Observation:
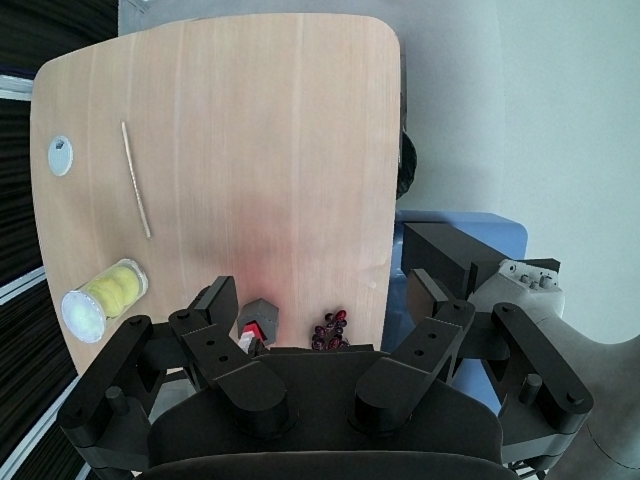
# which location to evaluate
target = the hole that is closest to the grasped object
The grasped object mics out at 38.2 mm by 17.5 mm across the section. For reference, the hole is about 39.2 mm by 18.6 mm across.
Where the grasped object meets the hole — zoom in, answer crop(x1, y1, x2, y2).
crop(200, 300, 300, 400)
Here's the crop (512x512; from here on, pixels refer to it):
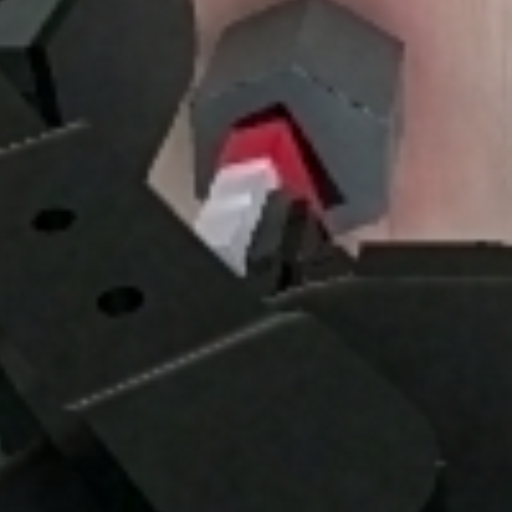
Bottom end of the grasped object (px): (282, 181)
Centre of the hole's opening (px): (289, 162)
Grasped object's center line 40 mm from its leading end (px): (253, 252)
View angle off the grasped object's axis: 32°
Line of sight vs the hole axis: 34°
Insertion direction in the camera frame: [-0.02, -0.26, 0.96]
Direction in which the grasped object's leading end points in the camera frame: [0.00, -0.20, 0.98]
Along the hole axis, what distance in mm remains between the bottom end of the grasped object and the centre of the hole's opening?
Can't tell exactly at this size: about 0 to 34 mm. A closer look would settle it.
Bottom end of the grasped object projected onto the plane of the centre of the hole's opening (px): (290, 154)
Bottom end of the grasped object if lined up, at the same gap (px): (281, 189)
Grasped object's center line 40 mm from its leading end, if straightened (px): (258, 261)
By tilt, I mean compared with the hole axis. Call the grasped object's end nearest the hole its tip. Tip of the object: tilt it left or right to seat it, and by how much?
Left by 3°
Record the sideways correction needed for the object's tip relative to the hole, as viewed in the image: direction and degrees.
Left, 3°
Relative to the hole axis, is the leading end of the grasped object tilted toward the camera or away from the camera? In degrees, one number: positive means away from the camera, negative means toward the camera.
+3
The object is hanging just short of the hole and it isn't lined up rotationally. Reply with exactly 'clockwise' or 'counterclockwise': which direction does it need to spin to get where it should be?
counterclockwise
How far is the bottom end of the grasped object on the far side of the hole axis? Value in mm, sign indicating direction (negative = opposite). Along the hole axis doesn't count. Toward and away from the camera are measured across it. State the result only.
-2.9
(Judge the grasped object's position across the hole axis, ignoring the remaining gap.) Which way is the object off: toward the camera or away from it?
Toward the camera, 2.9 mm.
